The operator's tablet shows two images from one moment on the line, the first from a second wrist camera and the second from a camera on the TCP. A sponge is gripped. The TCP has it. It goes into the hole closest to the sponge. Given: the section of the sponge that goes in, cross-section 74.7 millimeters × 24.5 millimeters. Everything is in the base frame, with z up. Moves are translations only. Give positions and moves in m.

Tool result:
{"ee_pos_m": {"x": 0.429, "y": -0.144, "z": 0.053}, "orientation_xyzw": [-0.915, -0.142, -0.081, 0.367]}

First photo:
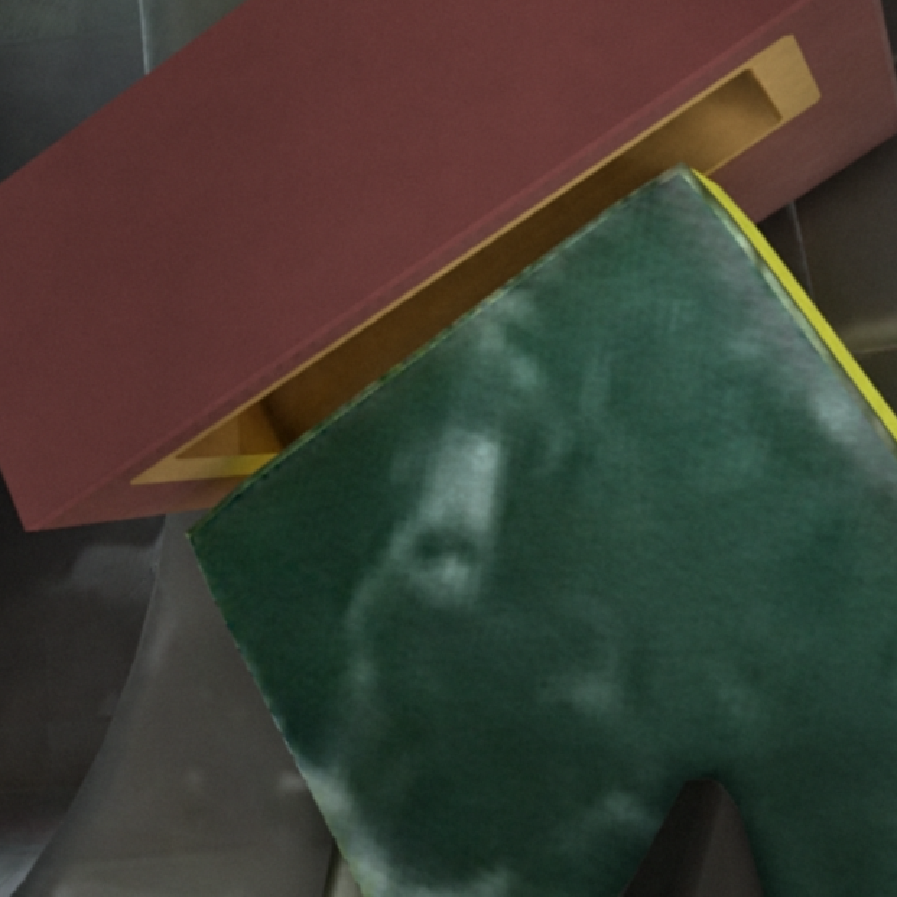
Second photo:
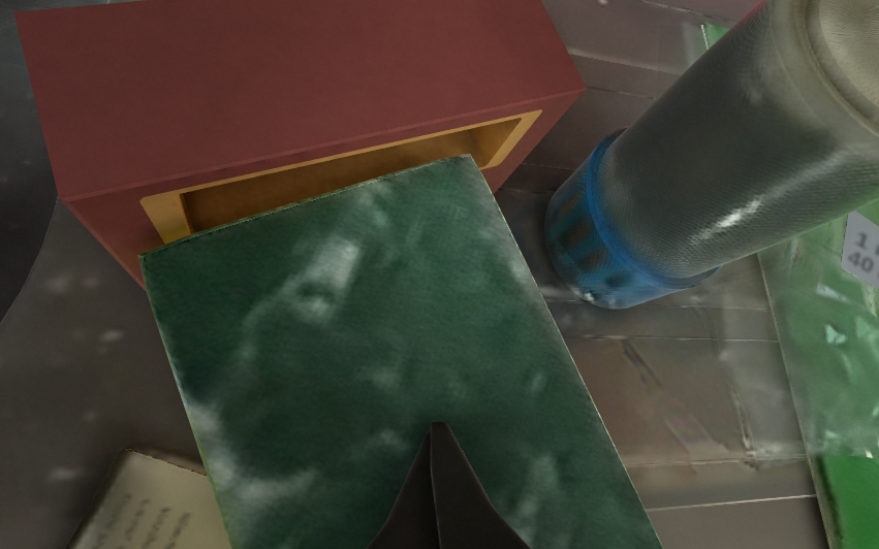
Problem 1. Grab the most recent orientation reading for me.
[-0.915, -0.142, -0.081, 0.367]
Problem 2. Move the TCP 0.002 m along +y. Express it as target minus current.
{"x": 0.000, "y": 0.002, "z": 0.000}
